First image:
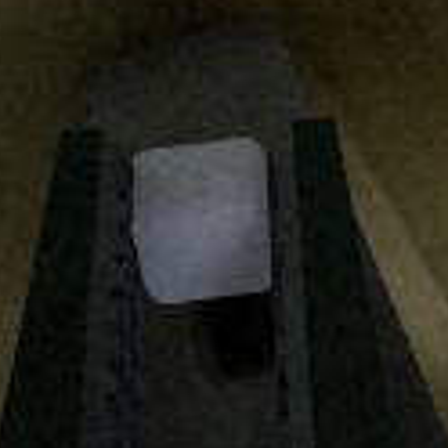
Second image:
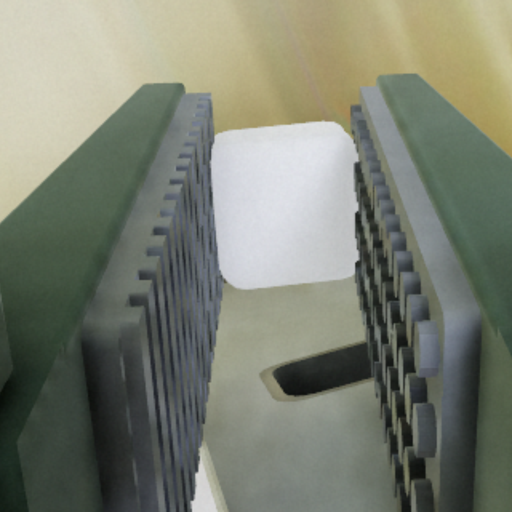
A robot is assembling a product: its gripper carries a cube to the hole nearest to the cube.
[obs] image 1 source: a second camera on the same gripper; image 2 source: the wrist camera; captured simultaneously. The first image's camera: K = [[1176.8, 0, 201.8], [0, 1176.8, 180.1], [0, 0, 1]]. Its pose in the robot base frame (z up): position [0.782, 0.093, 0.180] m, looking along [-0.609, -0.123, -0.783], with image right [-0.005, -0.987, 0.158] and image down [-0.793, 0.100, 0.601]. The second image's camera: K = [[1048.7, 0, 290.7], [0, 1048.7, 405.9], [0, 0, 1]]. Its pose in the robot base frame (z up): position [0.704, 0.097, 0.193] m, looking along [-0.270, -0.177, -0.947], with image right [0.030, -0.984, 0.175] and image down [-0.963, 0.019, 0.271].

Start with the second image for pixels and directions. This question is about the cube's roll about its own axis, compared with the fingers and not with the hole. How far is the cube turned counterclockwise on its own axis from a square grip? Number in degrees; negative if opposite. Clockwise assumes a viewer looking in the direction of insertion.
+6
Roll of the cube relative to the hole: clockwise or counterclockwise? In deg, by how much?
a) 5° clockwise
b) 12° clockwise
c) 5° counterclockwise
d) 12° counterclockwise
a
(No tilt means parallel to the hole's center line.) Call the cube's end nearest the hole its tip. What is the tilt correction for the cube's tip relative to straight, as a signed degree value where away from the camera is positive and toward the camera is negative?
-6°
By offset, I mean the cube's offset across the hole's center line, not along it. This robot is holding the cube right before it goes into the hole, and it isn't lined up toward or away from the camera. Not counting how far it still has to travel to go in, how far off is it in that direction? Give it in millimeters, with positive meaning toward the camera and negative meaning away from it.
+2 mm
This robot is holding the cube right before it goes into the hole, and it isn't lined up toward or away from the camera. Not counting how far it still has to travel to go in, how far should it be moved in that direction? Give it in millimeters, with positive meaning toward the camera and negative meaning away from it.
-2 mm
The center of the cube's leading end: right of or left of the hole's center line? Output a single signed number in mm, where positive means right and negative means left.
-5
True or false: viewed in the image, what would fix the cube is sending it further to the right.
True
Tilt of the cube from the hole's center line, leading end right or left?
Left
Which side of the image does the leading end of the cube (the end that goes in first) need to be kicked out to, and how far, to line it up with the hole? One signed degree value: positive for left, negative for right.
-8°
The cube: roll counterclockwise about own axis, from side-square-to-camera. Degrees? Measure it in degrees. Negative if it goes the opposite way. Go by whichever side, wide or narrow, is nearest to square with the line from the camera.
+5
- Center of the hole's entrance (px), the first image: (272, 317)
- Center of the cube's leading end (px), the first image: (212, 265)
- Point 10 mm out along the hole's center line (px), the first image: (254, 263)
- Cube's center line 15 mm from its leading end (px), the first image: (197, 180)
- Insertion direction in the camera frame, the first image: [0.26, 0.74, 0.62]
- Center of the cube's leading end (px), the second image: (290, 274)
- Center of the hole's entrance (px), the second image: (351, 363)
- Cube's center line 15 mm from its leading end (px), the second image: (279, 142)
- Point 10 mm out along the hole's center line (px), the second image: (334, 283)
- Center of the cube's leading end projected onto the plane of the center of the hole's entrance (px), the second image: (314, 376)
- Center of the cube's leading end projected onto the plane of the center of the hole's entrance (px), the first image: (237, 334)
